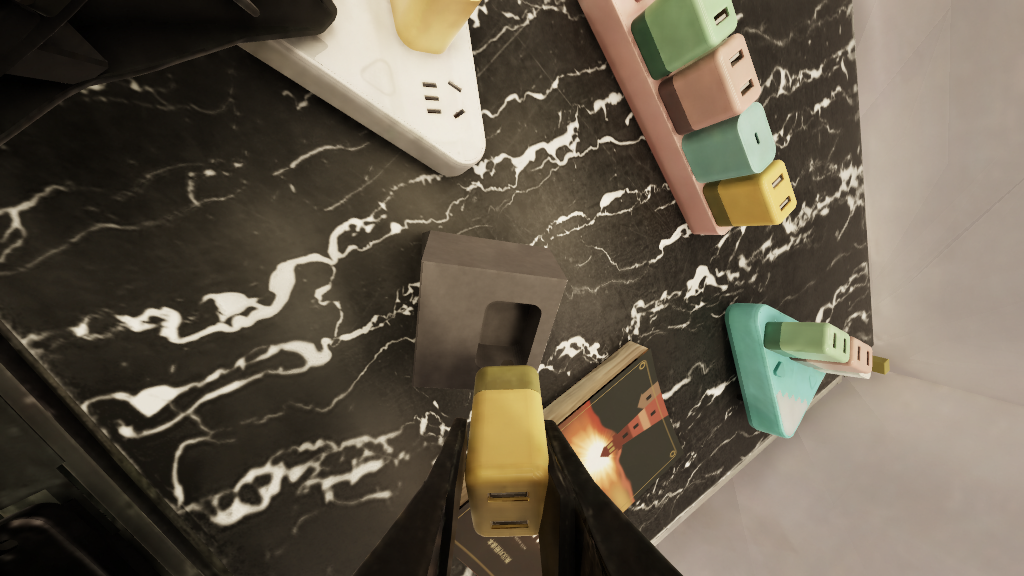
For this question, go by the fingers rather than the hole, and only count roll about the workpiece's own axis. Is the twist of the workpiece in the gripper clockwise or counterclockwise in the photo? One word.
counterclockwise
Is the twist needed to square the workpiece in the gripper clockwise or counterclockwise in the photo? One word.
clockwise
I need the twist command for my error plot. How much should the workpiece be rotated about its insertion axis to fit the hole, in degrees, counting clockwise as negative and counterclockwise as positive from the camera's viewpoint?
-13°
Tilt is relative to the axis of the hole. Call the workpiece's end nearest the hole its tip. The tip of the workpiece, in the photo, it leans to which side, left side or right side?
right
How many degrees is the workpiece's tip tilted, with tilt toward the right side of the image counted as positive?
6°
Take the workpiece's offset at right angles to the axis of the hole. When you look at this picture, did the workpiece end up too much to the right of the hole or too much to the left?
left
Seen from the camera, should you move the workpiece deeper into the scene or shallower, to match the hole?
Shallower
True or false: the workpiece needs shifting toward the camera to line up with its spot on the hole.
True
